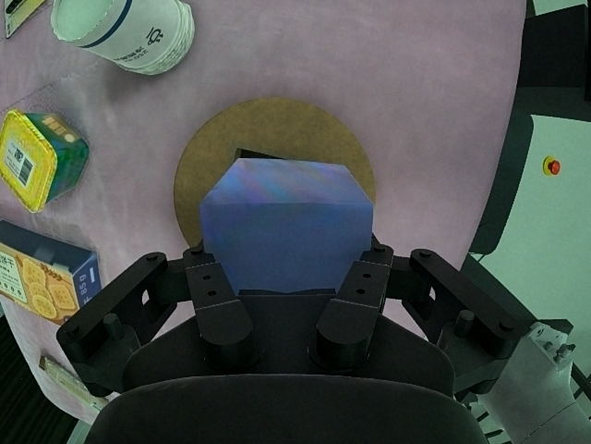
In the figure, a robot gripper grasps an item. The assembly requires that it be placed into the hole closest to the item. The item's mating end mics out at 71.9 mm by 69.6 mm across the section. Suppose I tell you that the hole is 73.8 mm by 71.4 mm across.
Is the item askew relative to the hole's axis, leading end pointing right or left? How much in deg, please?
0.2 deg left

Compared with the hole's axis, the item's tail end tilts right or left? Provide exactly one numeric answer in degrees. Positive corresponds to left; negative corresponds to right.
-0.2

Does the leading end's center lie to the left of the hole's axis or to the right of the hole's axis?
right

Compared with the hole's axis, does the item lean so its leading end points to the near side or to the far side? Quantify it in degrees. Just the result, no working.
0.9 deg to the near side

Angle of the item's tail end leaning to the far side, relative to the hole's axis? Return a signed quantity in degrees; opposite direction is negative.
+0.9

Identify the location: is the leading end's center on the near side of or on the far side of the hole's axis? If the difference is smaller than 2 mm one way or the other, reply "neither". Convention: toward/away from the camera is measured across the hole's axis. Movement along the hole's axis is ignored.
near side

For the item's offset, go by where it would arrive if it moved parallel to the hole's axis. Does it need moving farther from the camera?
Yes.

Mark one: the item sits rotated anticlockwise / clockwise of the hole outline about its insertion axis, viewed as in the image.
anticlockwise

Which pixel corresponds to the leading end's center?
(290, 214)

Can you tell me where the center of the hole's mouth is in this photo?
(272, 205)

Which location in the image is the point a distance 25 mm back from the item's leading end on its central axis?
(290, 229)

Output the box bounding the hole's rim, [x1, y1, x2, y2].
[220, 147, 330, 256]

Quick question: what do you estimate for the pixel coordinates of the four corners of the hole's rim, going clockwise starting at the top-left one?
(236, 147), (330, 169), (305, 256), (220, 237)

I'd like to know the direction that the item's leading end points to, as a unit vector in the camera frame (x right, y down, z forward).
[-0.01, -0.37, 0.93]

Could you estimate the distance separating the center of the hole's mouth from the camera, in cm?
21.8 cm

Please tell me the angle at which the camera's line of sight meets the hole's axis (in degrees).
17.6

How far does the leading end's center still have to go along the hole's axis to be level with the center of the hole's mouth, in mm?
Can't tell exactly from this far: about 29 to 52 mm. A closer look would help.

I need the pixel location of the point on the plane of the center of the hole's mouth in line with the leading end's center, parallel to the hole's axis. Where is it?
(290, 200)
